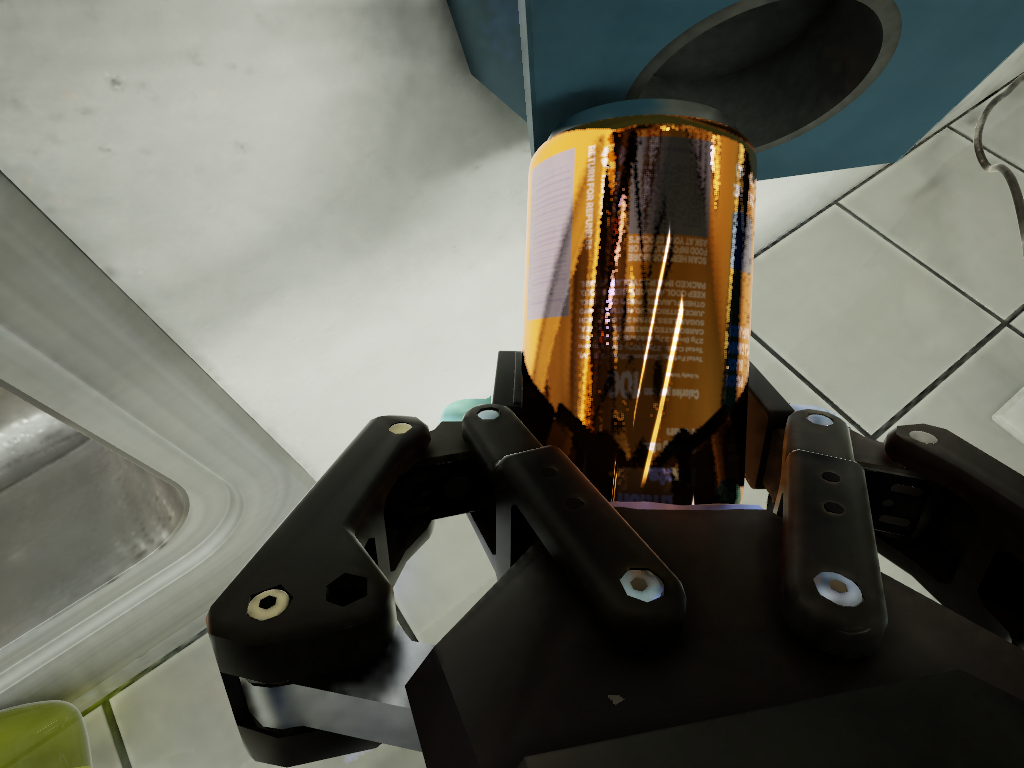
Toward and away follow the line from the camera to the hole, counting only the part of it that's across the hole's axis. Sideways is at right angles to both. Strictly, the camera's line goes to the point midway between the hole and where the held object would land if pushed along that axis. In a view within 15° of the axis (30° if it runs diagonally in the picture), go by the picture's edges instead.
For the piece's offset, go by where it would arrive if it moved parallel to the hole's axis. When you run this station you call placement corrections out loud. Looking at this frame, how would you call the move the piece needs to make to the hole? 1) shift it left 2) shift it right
2

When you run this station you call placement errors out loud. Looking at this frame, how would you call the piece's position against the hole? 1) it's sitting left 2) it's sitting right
1

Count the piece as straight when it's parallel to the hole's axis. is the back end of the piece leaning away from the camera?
yes

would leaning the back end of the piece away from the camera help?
no

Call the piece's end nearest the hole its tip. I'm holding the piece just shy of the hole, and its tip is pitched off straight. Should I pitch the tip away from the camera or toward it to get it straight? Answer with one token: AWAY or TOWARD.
AWAY

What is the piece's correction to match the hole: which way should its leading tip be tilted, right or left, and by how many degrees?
Left, 12 degrees

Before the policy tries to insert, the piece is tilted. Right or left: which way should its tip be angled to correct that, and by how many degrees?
Left, 12 degrees
